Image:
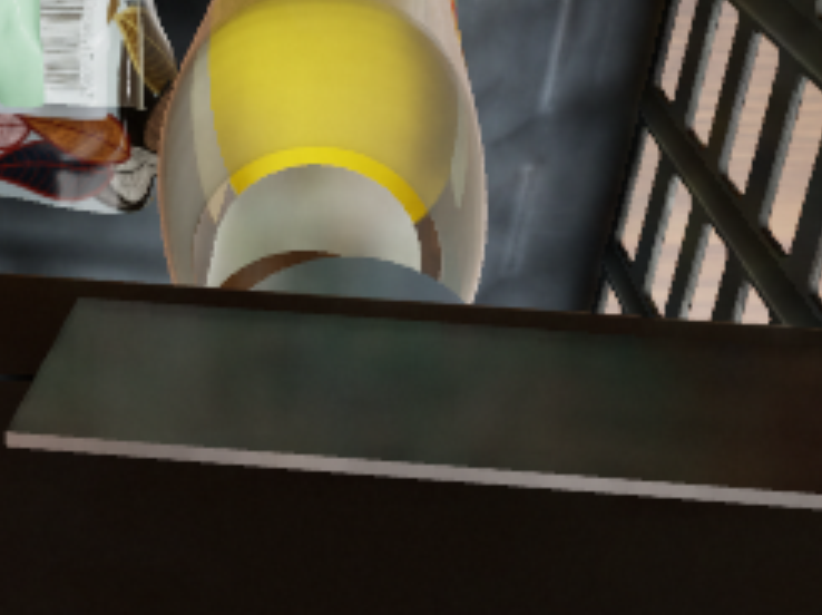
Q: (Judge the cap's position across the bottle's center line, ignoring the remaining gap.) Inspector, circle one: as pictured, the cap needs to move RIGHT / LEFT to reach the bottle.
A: Left

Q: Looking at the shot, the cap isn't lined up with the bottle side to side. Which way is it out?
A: Right

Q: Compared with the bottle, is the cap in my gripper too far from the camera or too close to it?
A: It's too close to the camera.
